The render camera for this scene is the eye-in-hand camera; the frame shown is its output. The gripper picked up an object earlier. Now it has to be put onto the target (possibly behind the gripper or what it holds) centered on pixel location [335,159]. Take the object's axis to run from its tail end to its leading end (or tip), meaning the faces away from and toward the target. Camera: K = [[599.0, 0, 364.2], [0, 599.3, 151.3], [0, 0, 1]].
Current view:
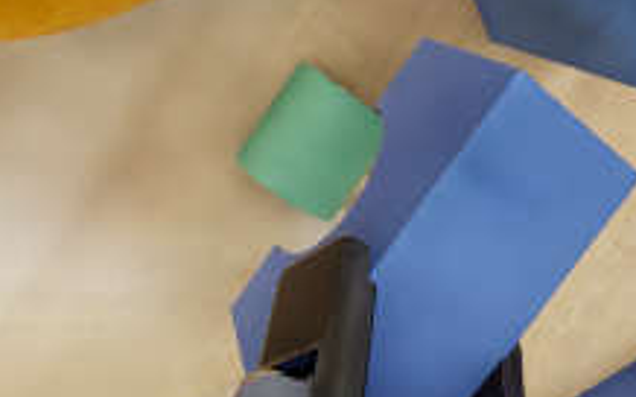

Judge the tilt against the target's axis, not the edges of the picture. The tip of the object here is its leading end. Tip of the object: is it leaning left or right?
Right.
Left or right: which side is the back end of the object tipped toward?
Left
